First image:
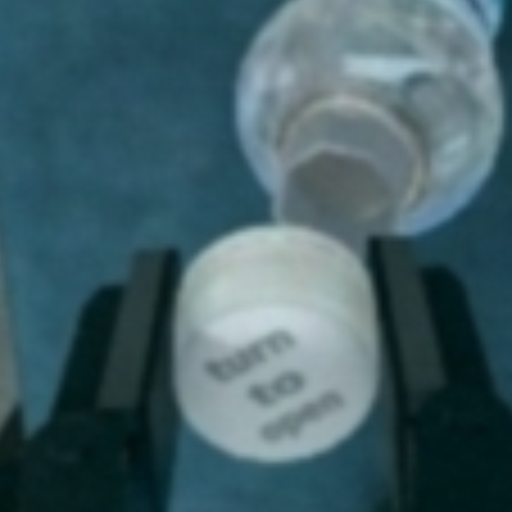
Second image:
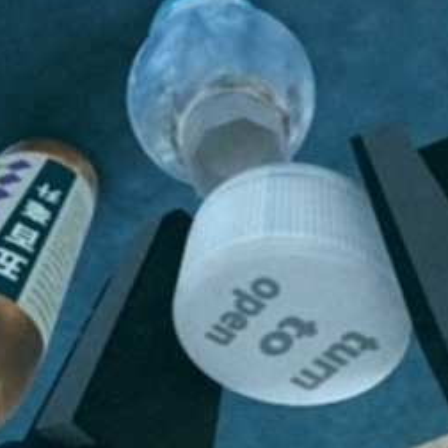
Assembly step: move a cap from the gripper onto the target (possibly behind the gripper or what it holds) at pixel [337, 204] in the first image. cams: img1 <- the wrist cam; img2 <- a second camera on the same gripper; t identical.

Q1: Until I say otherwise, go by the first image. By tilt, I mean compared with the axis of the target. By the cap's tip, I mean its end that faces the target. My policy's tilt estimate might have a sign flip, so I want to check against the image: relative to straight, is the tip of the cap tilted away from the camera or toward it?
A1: The tip is tilted toward the camera.
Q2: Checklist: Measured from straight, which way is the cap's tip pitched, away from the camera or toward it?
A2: The tip is pitched 2° toward the camera.
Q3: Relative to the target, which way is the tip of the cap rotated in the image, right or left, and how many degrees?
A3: Left, 13 degrees
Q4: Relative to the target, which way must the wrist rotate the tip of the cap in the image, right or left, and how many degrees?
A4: Right, 13 degrees
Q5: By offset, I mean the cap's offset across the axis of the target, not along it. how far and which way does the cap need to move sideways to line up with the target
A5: 4.1 mm right
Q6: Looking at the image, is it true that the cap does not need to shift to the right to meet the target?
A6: No
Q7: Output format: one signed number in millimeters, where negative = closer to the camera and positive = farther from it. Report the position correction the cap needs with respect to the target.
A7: -1.3
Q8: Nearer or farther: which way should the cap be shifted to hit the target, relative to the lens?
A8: Nearer
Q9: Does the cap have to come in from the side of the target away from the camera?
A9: Yes
